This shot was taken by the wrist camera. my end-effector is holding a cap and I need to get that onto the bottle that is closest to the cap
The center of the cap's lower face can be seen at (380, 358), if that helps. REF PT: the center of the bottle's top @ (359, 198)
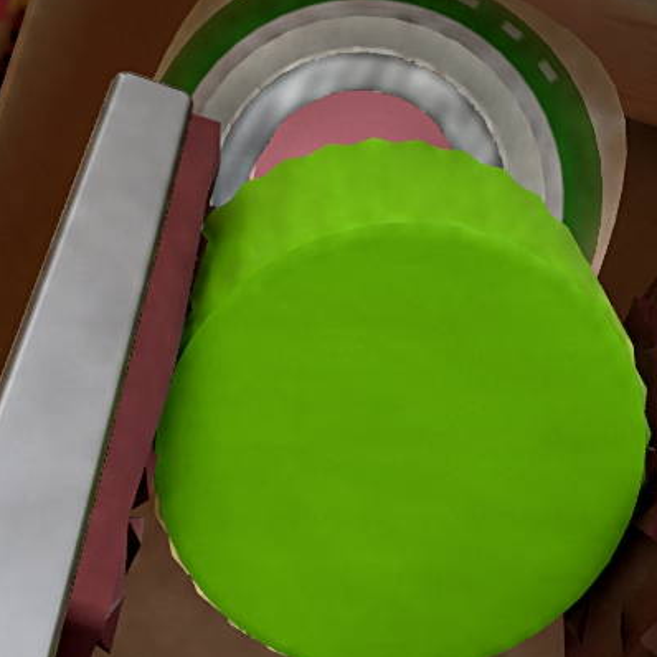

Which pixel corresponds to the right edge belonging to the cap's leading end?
(605, 351)
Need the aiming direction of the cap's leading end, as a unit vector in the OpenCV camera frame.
[-0.09, -0.25, 0.96]
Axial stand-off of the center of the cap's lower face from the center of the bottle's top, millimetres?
Can't tell exactly from nearly end-on: roughly 25 to 41 mm. A look from the side would help.
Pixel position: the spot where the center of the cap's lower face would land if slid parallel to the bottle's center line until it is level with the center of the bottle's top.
(382, 327)
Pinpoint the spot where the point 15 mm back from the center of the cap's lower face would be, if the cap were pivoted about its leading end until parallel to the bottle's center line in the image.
(379, 382)
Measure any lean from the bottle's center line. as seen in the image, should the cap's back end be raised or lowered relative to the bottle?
it should be raised.
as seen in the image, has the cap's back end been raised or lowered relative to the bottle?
it's been lowered.
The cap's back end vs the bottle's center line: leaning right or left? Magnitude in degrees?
right, 5°
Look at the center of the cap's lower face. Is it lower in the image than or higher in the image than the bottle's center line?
lower
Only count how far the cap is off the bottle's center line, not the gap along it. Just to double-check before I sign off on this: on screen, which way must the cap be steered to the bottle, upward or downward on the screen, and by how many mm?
Upward, 10.9 mm
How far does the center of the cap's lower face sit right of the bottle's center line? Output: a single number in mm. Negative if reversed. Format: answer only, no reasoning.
1.9
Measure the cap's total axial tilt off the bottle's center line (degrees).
17°
